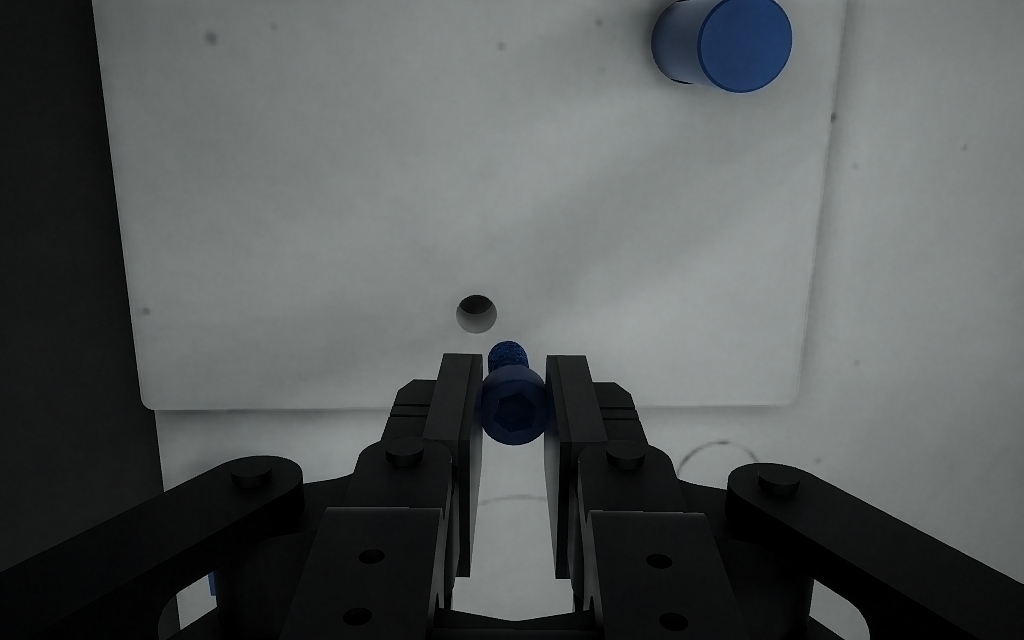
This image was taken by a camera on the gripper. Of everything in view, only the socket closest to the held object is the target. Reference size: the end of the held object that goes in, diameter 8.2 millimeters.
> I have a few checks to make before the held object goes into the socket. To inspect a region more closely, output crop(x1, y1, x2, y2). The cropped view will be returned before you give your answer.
crop(440, 290, 610, 460)
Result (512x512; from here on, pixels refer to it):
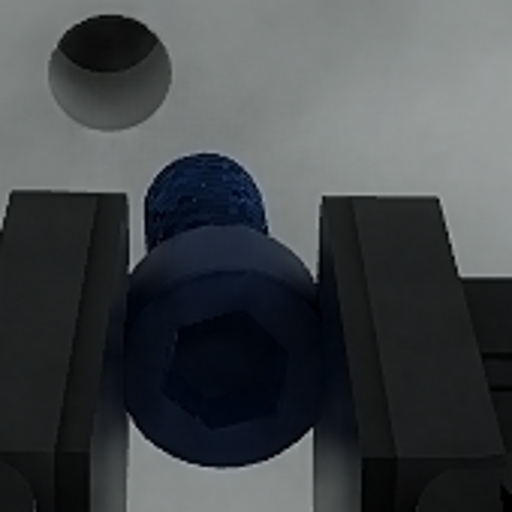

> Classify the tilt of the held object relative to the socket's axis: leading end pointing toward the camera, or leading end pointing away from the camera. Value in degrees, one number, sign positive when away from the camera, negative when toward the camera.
1

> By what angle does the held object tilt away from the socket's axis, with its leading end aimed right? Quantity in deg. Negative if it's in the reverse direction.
0

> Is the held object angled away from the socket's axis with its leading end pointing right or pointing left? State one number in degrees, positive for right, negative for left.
0

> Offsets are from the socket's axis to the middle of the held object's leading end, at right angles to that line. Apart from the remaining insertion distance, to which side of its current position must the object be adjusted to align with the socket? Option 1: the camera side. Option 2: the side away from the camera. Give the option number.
1

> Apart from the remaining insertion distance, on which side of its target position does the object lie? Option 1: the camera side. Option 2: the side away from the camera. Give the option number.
2
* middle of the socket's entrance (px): x=109, y=73
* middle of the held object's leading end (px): x=203, y=209
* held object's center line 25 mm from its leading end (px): x=223, y=355
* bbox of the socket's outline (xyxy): [49, 16, 169, 130]
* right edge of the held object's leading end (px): x=263, y=203
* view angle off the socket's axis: 18°
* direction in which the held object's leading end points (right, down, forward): [-0.05, -0.30, 0.95]
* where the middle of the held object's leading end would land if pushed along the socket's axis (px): x=190, y=121
